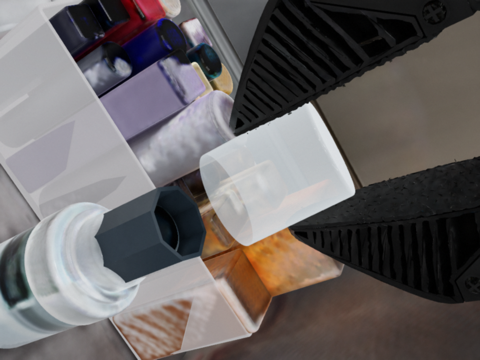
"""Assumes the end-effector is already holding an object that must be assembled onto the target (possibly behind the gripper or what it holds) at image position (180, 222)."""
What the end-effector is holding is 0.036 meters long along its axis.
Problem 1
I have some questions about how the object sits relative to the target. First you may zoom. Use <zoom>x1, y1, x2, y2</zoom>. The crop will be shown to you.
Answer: <zoom>100, 60, 360, 320</zoom>
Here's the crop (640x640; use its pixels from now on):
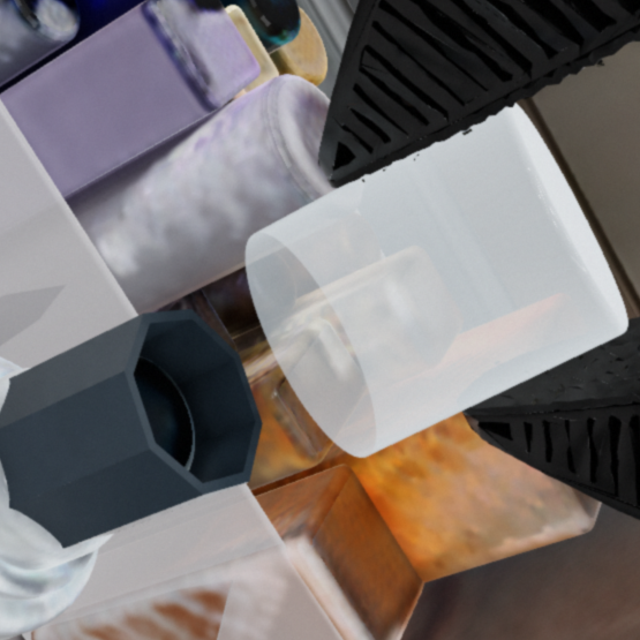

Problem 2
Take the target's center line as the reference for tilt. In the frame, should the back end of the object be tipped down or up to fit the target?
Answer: down

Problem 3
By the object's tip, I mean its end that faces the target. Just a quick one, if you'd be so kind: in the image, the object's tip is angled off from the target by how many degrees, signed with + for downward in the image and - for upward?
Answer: +3°

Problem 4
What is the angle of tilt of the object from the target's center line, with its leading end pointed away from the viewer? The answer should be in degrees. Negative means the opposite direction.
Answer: -14

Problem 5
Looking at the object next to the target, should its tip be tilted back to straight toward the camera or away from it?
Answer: Its tip should be tilted back away from the camera.

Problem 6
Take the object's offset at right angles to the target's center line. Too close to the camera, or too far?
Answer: Too far.

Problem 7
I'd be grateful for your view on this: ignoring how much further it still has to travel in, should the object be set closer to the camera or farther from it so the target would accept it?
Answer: closer

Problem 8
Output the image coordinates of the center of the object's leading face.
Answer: (313, 343)

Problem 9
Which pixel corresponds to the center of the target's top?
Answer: (197, 399)

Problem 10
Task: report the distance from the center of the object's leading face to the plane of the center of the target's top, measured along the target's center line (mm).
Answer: 16.6 mm

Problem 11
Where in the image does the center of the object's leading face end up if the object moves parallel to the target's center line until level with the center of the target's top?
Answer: (214, 386)

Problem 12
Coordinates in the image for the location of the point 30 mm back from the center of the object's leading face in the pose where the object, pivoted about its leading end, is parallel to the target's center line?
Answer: (519, 253)
